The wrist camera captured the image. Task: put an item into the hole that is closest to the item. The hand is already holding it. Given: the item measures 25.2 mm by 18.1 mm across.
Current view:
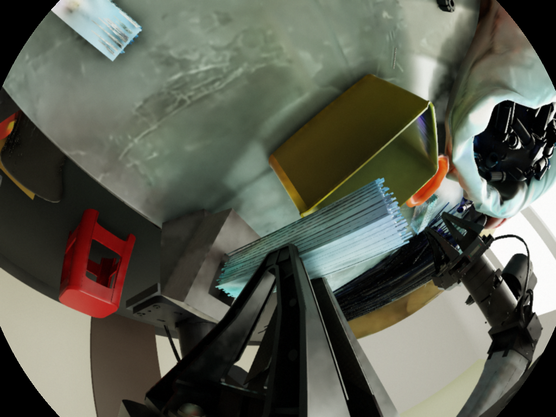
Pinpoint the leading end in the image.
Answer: (230, 277)

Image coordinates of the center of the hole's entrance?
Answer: (227, 280)

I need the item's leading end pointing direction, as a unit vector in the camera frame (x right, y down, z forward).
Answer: [-0.75, 0.44, 0.49]

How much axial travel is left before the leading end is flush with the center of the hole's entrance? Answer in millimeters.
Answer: 4 mm

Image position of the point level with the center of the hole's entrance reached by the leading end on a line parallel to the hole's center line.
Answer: (226, 277)

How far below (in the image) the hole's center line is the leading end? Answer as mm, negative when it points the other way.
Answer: -2

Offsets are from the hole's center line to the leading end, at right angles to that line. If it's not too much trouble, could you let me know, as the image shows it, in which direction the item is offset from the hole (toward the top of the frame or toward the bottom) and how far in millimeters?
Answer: Toward the top of the frame, 2 mm

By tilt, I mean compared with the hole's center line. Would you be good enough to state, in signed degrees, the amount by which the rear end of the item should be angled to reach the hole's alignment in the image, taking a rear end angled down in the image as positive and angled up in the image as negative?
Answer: +14°

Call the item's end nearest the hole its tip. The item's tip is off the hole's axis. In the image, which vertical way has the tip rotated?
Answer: Down

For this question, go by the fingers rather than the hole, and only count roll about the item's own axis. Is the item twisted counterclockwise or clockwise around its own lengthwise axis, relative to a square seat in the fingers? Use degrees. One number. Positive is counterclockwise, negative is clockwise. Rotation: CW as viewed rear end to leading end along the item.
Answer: -6

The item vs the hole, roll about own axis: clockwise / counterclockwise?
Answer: clockwise

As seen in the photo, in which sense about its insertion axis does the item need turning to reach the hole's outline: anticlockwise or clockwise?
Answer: anticlockwise

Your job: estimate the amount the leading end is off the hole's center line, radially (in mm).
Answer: 2 mm
